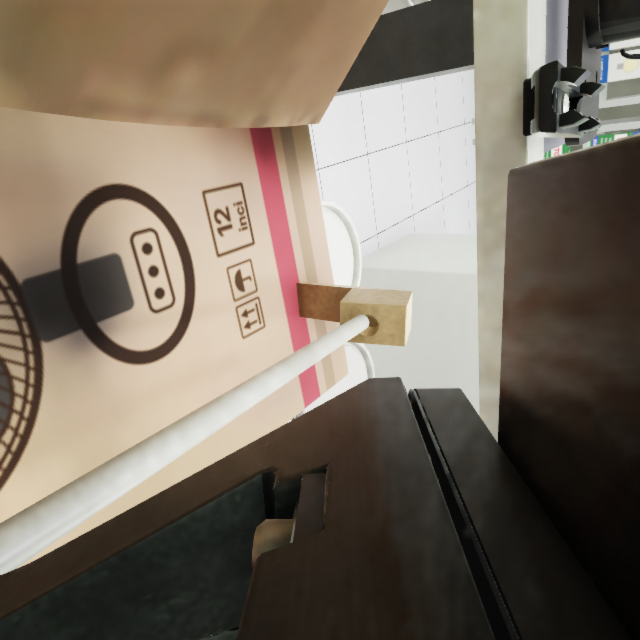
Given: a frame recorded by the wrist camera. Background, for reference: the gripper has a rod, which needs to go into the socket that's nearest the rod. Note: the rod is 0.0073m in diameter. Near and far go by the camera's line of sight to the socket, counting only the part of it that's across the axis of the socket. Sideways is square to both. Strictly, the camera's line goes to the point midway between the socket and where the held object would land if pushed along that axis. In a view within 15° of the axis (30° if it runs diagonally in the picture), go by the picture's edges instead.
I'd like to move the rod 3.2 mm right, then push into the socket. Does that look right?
Not yet. Tilt the rod's tail end 9° right, pivoting on its leading end. Then make that move, and push it straight in.
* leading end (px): (361, 322)
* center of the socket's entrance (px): (367, 325)
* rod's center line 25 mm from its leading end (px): (343, 333)
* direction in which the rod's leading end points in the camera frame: [0.39, -0.19, 0.90]
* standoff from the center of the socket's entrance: 2.5 mm
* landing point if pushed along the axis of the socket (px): (362, 320)
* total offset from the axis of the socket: 3.4 mm
